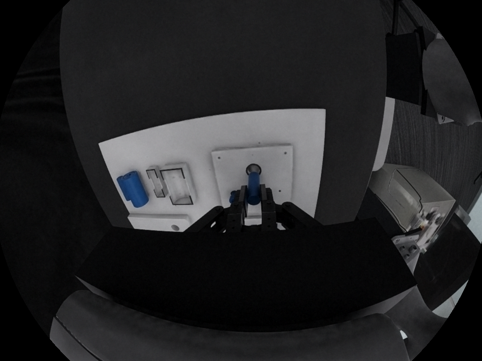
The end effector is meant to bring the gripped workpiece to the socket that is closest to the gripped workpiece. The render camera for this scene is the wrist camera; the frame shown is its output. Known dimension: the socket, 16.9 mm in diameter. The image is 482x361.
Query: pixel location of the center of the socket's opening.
[253, 170]
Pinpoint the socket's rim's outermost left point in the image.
[247, 170]
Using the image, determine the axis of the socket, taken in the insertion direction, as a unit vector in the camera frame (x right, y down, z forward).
[0.07, -0.51, 0.86]
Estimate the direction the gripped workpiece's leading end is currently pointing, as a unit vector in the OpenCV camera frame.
[0.07, -0.58, 0.81]
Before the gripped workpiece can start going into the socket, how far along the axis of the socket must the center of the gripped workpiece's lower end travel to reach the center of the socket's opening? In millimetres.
Unclear from this far: about 0 to 21 mm. A closer look would help.
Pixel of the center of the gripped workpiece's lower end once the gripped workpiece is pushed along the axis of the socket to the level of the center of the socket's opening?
[254, 173]
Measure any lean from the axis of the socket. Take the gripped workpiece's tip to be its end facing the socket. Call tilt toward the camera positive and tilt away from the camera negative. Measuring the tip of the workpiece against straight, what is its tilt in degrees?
+4°
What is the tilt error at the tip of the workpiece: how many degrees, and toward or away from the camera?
4° toward the camera
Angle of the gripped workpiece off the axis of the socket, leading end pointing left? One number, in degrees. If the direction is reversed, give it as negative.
0
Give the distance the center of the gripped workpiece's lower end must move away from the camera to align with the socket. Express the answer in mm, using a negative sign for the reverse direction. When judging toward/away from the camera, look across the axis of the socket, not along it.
-5.2
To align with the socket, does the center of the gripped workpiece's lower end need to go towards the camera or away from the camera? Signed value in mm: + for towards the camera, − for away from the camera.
5.2
